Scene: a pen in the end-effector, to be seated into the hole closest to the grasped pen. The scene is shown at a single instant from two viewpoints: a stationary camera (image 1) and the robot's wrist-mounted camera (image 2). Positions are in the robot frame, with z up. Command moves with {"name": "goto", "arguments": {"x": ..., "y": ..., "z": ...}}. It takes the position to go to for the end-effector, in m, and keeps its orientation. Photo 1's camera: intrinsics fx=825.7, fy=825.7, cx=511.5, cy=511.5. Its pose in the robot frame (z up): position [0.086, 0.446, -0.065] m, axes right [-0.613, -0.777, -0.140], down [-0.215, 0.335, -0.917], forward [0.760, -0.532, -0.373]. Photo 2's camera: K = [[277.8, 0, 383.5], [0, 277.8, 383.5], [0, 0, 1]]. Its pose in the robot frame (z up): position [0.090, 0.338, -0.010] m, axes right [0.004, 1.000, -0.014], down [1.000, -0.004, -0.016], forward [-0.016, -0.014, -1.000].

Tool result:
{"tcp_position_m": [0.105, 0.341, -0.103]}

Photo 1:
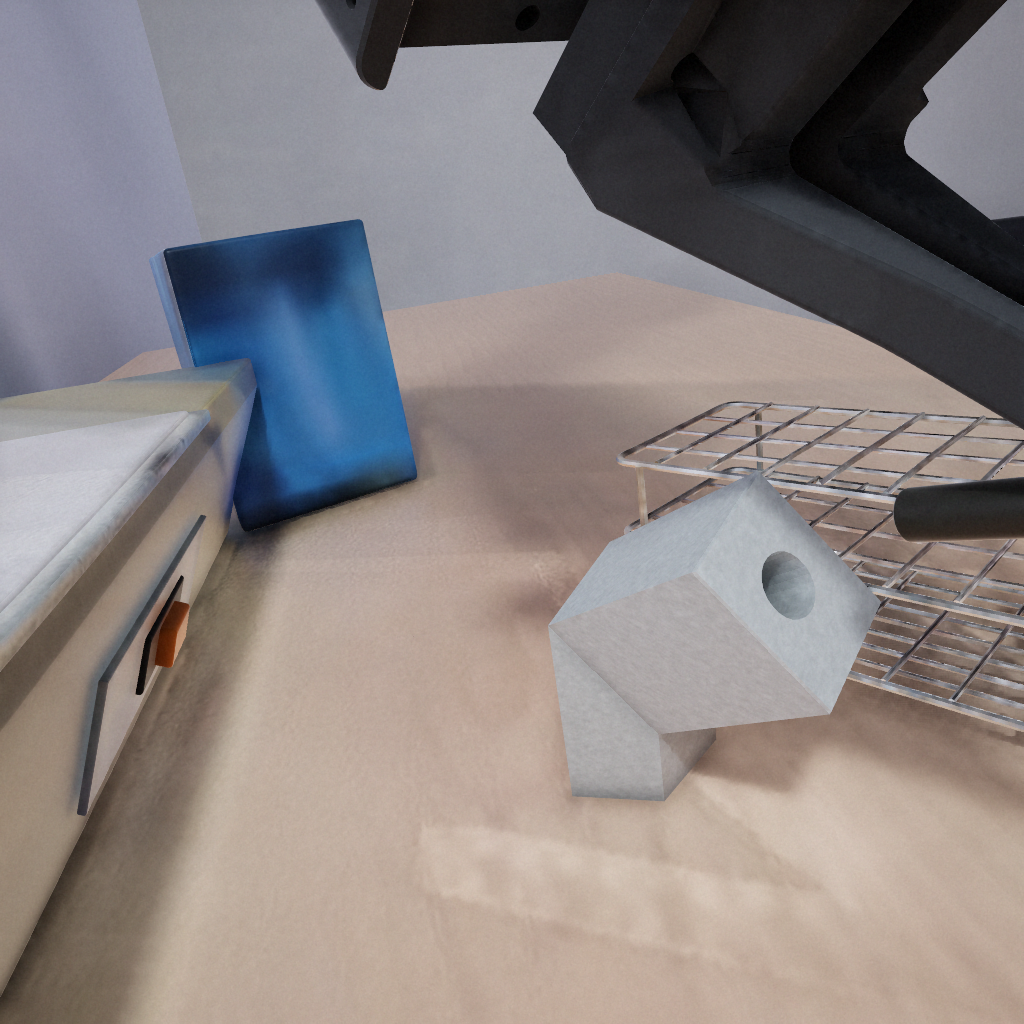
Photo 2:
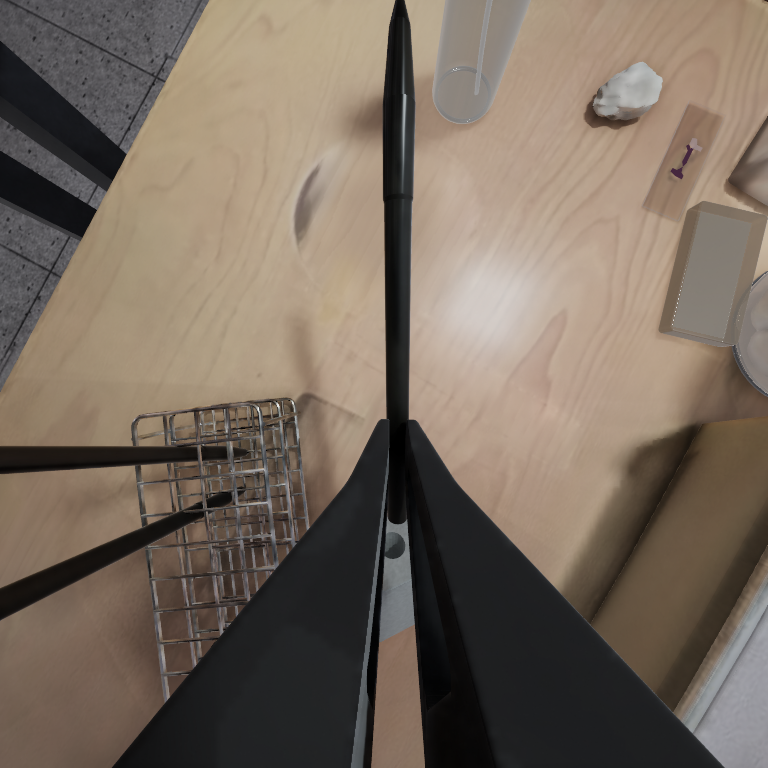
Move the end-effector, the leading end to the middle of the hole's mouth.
{"name": "goto", "arguments": {"x": 0.126, "y": 0.339, "z": -0.121}}

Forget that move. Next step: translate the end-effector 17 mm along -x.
{"name": "goto", "arguments": {"x": 0.088, "y": 0.341, "z": -0.103}}
